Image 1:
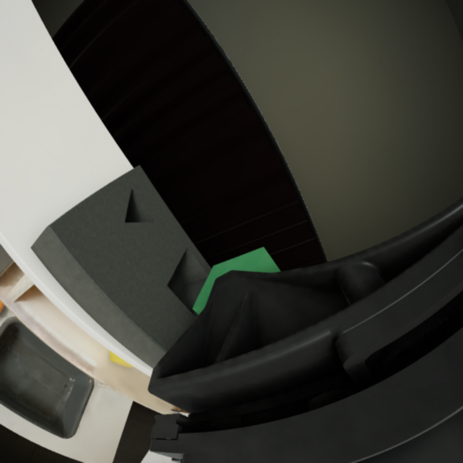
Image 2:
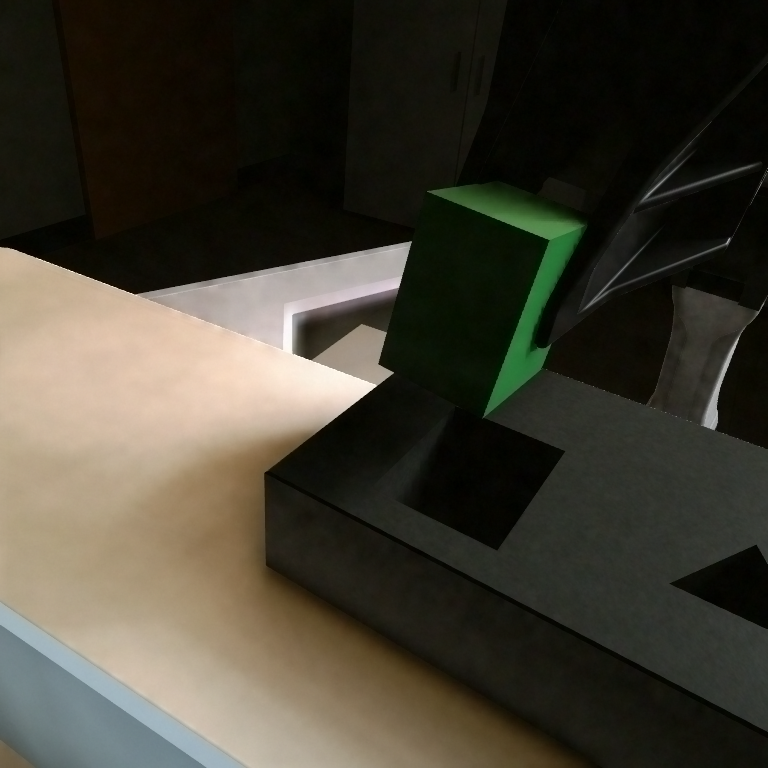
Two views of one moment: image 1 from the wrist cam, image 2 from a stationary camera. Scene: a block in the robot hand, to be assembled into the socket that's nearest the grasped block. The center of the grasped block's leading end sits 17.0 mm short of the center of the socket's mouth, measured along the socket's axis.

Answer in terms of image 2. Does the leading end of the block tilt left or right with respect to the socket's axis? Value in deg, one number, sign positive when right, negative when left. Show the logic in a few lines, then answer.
Leading end at (464, 367)
30 mm back along its center line: (506, 246)
If it were straight, that would be at (485, 245)
The difference has a component of 20.4 px right
At about 4.75 px/mm, that's 20.4 / 4.75 = 4.3 mm
Its tail end leans asin(4.3 / 30) = 8° that way, so its leading end points left
=> -8
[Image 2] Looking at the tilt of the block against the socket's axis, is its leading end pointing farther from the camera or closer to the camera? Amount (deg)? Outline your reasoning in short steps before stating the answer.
Leading end at (464, 367)
30 mm back along its center line: (506, 246)
If it were straight, that would be at (485, 245)
The difference has a component of 4.4 px farther from the camera
At about 1.64 px/mm, that's 4.4 / 1.64 = 2.7 mm
Its tail end leans asin(2.7 / 30) = 5° that way, so its leading end points closer to the camera
=> 5 deg closer
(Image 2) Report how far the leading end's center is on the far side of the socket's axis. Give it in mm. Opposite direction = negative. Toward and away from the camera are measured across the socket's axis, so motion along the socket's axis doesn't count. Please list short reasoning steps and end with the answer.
Image 2: leading end at (464, 367), socket at (473, 468)
Image 1: leading end at (216, 299), socket at (190, 280)
Let g be the gap along the axis, d the offset away from image 2's camera, and s the offset to the right in image 2
s ≈ -6.2 mm
In image 2 it looks 22.8 mm out along the axis: 0.78 g + 0.62 d + 0.02 s = 22.8
In image 1 it looks 11.6 mm out along the axis: 0.81 g - 0.34 d - 0.47 s = 11.6
Solving: g = 17.2 mm, d = 15.4 mm
=> 15.4
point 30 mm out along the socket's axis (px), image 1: (228, 268)
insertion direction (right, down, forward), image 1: [-0.86, 0.35, 0.37]
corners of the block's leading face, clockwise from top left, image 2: (377, 364), (450, 326), (541, 369), (482, 419)
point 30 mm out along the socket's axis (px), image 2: (496, 355)
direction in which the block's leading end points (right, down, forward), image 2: [-0.24, 0.85, 0.47]
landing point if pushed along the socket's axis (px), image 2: (454, 425)
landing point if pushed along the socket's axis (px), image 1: (195, 304)
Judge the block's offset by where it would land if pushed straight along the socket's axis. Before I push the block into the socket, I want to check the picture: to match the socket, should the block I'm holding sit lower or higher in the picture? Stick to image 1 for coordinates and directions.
higher
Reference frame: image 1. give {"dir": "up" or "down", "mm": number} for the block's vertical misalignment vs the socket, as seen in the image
{"dir": "down", "mm": 16.4}
